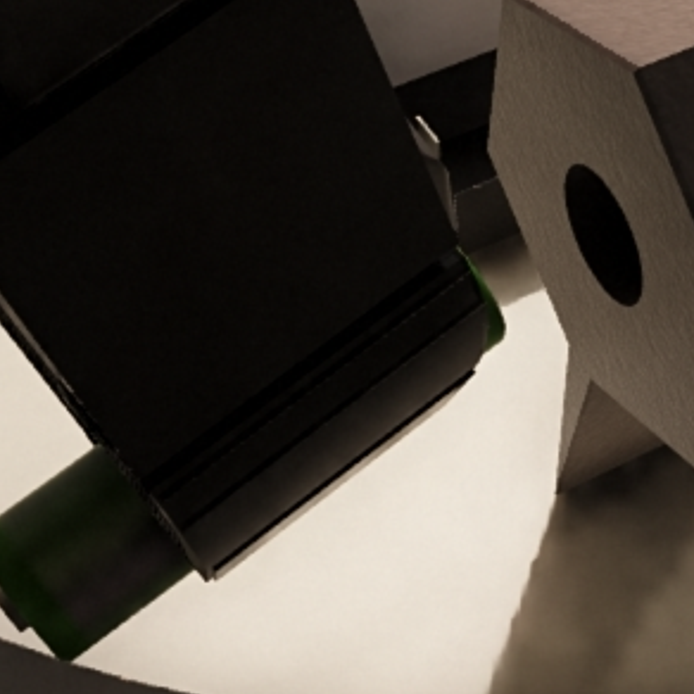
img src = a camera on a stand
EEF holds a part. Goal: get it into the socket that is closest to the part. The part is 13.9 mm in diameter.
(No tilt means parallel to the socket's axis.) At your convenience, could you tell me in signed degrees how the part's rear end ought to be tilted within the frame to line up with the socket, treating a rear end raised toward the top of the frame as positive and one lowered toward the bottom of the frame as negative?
+13°
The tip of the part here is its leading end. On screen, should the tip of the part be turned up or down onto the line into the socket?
down
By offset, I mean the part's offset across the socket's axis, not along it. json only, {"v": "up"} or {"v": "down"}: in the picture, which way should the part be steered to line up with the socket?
{"v": "down"}
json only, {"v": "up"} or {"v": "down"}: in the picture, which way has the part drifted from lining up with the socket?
{"v": "up"}
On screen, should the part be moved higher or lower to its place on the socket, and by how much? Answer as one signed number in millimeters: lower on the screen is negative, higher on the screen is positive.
-2 mm
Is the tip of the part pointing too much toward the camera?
Yes
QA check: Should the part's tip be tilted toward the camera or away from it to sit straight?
The tip should be tilted 6° away from the camera.
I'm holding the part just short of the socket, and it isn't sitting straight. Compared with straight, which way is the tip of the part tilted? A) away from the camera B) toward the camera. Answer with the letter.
B
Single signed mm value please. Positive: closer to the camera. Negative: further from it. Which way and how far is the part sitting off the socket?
4
